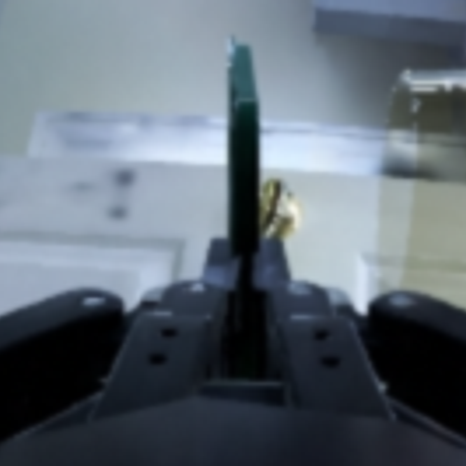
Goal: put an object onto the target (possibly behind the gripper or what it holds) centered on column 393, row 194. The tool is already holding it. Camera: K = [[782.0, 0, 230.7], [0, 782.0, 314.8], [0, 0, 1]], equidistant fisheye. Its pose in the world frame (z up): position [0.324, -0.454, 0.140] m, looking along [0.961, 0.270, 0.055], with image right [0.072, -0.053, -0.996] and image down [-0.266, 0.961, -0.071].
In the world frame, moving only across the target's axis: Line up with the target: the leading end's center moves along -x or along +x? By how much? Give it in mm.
Hard to tell from this view: somewhere between 2.0 mm +x and 26.0 mm +x. I'd look again from closer, or from another side.
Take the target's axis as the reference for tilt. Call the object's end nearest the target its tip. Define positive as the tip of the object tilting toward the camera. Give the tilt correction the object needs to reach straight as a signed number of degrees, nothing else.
4
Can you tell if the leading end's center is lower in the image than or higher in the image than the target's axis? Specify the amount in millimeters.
9.8 mm lower
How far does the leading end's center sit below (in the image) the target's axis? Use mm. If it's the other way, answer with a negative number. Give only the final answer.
9.8
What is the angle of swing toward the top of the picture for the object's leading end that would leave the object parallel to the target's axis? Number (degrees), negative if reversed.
-4
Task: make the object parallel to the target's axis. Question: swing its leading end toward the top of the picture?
No
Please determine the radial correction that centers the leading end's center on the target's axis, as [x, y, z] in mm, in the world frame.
[8.1, -8.8, 0.0]
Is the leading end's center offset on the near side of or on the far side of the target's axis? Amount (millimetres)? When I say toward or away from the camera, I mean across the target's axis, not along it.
Hard to tell from this view: probably between 31.0 mm to the near side and 2.0 mm to the near side. I'd look again from closer, or from another side.
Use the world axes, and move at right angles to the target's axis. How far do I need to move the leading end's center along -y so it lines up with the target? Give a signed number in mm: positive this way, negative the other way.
8.8
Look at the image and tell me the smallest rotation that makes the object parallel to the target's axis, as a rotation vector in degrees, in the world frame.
[3, 5, 0]
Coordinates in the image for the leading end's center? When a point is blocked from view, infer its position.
(252, 219)
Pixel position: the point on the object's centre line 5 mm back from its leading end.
(234, 219)
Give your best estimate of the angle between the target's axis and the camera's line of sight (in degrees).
82
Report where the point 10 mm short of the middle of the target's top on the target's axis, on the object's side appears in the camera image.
(358, 191)
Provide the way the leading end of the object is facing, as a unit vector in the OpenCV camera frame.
[1.00, -0.01, 0.01]
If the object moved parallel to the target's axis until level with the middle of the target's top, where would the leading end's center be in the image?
(394, 229)
